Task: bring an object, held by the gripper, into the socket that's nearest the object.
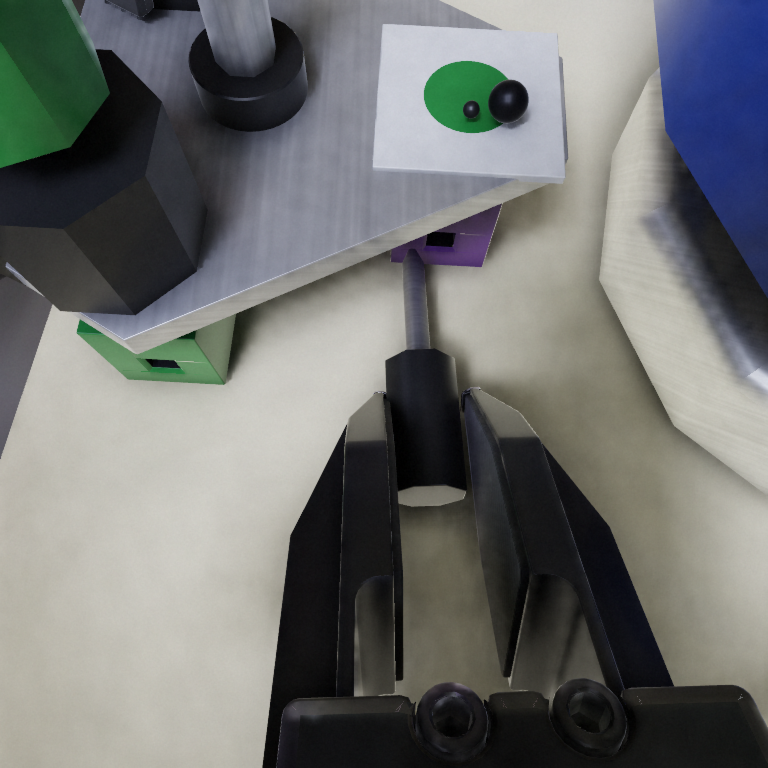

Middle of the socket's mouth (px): (440, 241)
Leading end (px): (411, 250)
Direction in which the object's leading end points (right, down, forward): [-0.03, -0.90, 0.44]
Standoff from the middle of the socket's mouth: 1.4 mm
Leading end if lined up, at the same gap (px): (440, 246)
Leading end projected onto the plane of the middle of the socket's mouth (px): (412, 244)
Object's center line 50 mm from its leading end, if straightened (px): (400, 467)
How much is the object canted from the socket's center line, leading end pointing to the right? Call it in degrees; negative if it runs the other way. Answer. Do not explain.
-6
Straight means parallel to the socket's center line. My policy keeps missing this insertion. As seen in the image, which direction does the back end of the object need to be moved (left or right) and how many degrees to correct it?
Left, 6 degrees
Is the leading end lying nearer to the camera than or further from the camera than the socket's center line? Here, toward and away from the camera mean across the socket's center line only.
Further
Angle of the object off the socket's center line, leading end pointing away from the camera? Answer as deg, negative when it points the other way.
6
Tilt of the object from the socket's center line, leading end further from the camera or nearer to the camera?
Further
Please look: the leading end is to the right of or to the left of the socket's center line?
Left
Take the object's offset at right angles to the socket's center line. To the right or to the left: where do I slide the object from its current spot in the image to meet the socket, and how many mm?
To the right, 6.4 mm
